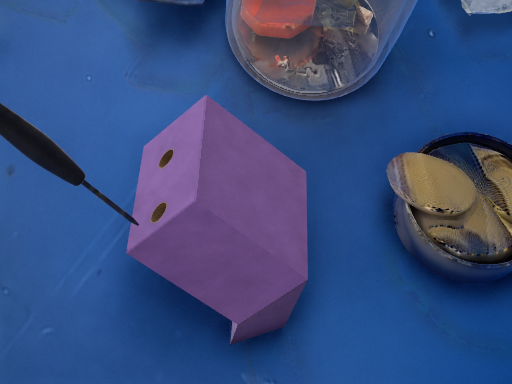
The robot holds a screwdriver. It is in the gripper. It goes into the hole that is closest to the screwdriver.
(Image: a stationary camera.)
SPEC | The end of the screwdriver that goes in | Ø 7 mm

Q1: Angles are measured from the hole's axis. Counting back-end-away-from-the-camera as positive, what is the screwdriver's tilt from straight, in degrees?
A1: 2 degrees
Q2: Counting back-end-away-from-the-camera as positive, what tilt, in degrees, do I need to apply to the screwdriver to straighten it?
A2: -2 degrees
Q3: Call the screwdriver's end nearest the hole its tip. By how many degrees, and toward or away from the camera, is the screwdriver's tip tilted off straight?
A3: 2 degrees, toward the camera.
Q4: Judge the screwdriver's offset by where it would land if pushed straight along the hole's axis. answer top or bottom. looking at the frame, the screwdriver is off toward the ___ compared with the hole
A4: bottom
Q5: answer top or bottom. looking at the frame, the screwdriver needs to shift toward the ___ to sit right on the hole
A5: top
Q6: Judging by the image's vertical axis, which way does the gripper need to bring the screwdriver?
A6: Up
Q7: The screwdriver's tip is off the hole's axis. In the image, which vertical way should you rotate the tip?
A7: Up
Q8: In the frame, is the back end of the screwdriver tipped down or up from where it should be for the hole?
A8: up
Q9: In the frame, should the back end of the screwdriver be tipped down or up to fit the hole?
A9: down
